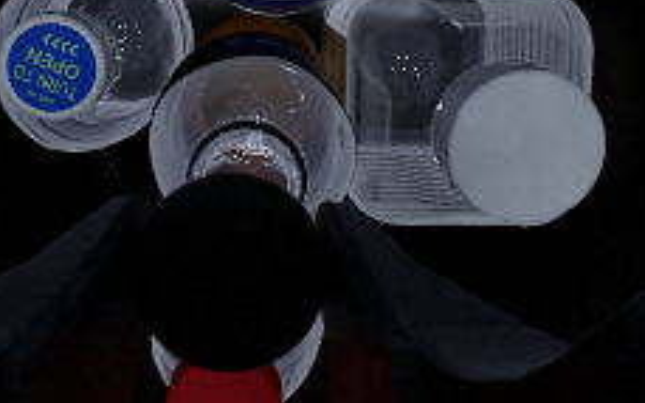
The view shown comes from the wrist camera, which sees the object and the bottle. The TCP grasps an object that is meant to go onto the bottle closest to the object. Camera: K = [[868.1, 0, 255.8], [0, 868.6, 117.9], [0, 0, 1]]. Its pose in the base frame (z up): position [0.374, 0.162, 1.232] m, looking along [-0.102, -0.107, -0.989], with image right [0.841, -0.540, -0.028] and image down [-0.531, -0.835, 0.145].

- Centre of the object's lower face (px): [231, 265]
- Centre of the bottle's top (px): [244, 191]
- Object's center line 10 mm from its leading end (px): [229, 272]
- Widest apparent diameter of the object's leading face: 188 px
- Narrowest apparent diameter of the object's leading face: 185 px
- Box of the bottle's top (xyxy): [193, 141, 295, 241]
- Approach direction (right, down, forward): [0.03, -0.15, 0.99]
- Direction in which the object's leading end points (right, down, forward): [0.00, 0.06, 1.00]
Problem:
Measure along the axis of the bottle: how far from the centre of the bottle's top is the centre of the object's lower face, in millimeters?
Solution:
Can't tell exactly from nearly end-on: about 64 to 87 mm. A look from the side would help.
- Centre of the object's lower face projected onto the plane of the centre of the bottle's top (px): [247, 174]
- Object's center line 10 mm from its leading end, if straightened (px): [227, 285]
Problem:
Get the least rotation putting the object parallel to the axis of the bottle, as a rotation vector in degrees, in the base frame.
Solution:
[9, -8, 0]
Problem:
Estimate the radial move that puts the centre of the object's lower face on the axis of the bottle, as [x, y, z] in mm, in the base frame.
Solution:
[-3.0, -3.2, 0.0]
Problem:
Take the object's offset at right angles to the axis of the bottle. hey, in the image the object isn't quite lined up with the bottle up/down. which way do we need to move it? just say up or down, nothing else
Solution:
down
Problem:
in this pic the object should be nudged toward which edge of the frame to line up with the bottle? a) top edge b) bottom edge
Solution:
b
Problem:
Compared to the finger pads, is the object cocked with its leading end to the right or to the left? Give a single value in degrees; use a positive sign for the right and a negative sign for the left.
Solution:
0
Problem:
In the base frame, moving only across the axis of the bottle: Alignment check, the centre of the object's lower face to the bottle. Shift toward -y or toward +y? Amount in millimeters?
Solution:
-y, 3 mm
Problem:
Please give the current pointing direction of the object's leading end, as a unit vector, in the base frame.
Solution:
[-0.13, -0.16, -0.98]
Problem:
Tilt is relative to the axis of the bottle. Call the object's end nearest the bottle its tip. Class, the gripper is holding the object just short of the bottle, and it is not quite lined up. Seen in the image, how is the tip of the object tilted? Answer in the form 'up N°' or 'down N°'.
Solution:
down 12°
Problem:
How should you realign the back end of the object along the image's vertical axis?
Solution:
Tilt it down
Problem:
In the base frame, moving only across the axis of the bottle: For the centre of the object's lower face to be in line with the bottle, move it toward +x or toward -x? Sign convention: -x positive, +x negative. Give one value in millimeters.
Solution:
+3
